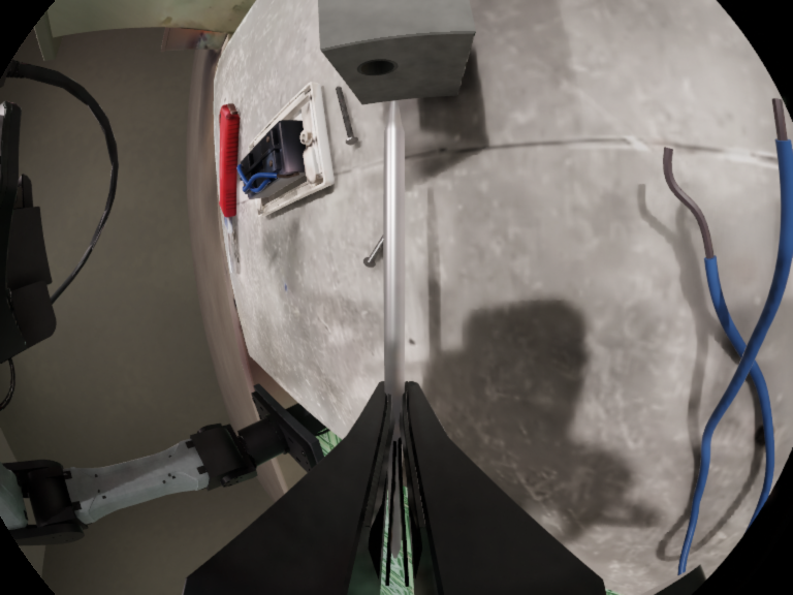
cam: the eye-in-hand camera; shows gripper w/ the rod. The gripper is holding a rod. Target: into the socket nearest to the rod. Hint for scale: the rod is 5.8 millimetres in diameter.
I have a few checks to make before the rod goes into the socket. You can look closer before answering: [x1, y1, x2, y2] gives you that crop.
[330, 0, 520, 190]
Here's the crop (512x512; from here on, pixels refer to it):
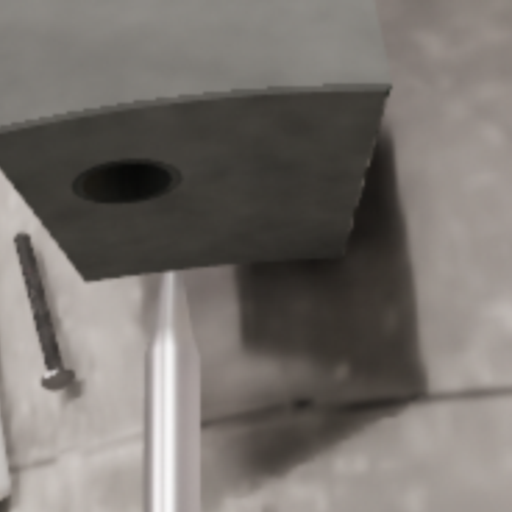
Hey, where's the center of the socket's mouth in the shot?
[127, 182]
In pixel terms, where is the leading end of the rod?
[172, 276]
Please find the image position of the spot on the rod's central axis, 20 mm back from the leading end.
[172, 446]
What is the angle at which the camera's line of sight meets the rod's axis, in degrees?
61°
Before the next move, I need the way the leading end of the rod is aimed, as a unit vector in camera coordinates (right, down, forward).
[0.00, -0.99, -0.13]
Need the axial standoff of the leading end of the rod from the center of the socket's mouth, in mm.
12 mm
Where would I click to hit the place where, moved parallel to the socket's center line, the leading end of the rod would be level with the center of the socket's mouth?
[161, 179]
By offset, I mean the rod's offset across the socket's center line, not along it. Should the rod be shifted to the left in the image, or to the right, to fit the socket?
It should be shifted to the left.
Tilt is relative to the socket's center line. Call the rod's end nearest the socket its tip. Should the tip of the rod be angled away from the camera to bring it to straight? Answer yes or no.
no
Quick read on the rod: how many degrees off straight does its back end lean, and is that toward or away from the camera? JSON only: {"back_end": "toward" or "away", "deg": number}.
{"back_end": "toward", "deg": 10}
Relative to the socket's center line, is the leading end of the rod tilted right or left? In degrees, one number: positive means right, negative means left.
5
